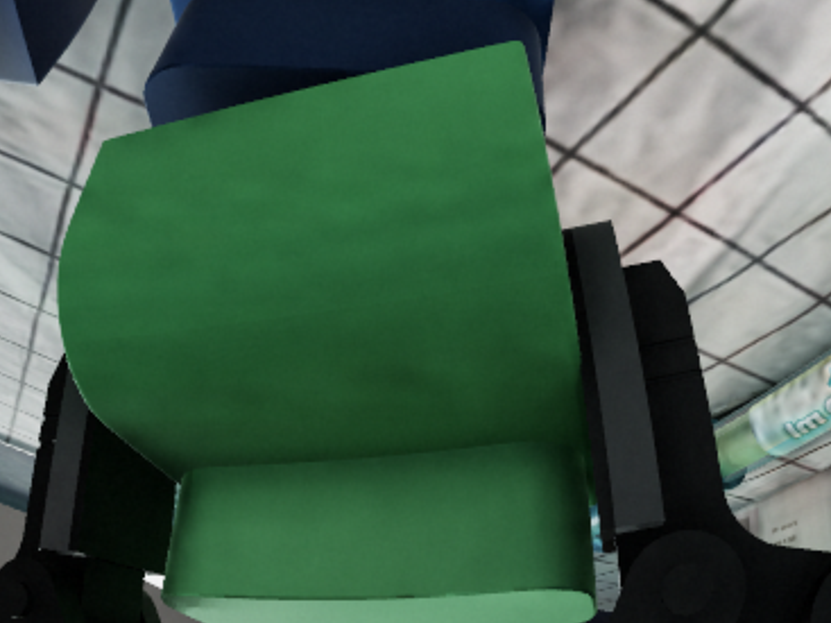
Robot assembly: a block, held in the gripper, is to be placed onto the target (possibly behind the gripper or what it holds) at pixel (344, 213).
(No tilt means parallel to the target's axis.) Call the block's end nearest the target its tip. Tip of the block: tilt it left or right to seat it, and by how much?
Right by 5°
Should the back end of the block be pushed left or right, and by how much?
Left, 5°
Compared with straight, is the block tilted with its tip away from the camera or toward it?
It's tilted with its tip away from the camera.
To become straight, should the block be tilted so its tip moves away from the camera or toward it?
It should be tilted so its tip moves toward the camera.
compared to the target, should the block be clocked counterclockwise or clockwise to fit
clockwise
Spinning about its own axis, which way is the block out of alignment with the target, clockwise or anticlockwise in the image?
It's out anticlockwise.
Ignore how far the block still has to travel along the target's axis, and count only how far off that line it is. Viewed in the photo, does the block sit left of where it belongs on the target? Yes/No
No
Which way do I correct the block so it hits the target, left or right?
left
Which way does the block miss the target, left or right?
right
